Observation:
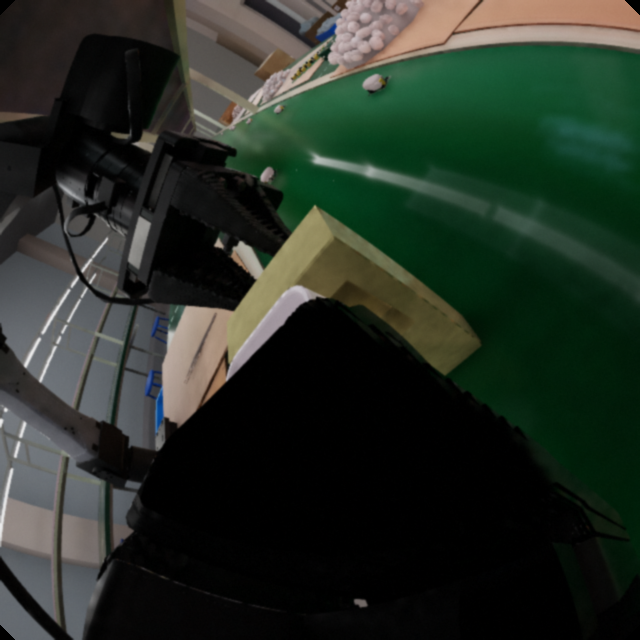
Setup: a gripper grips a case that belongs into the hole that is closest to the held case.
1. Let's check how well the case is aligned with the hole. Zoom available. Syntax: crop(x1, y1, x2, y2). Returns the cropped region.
crop(90, 40, 470, 420)
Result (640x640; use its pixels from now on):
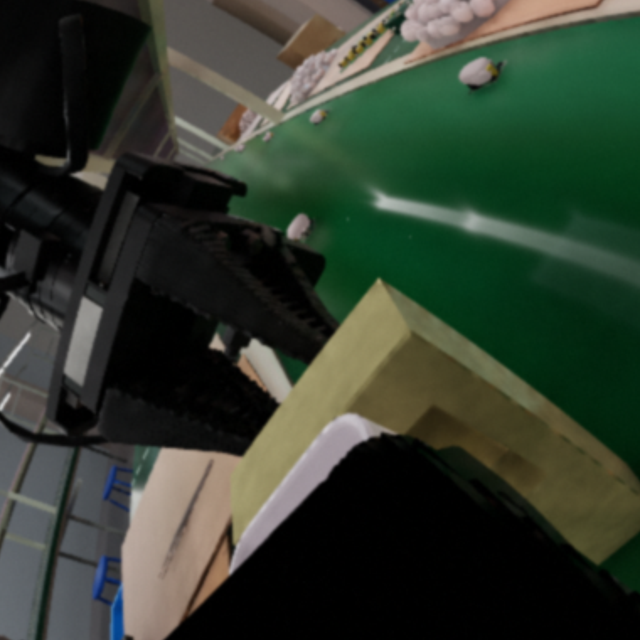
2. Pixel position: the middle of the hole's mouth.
(432, 507)
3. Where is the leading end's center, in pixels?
(371, 515)
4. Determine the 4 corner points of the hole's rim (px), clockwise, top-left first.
(432, 404), (549, 474), (431, 577), (305, 541)
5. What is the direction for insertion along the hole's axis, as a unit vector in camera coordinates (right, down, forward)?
[-0.24, -0.68, 0.69]
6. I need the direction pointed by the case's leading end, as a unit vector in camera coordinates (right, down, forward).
[-0.24, -0.68, 0.69]
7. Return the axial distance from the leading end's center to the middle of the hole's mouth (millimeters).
12.7 mm
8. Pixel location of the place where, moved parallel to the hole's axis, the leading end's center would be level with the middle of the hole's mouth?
(358, 471)
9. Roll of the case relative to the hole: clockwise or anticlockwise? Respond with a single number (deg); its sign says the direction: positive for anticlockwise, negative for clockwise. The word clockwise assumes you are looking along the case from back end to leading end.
0
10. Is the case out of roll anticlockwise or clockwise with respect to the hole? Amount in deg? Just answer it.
0 degrees
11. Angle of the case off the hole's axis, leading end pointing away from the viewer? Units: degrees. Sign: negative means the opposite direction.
0
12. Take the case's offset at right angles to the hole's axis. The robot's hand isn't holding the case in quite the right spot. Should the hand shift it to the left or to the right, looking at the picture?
It should shift it to the right.
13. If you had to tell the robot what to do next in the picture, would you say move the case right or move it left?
I'd say move it right.
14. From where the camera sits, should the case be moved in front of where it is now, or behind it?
behind
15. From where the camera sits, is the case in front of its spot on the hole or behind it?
in front
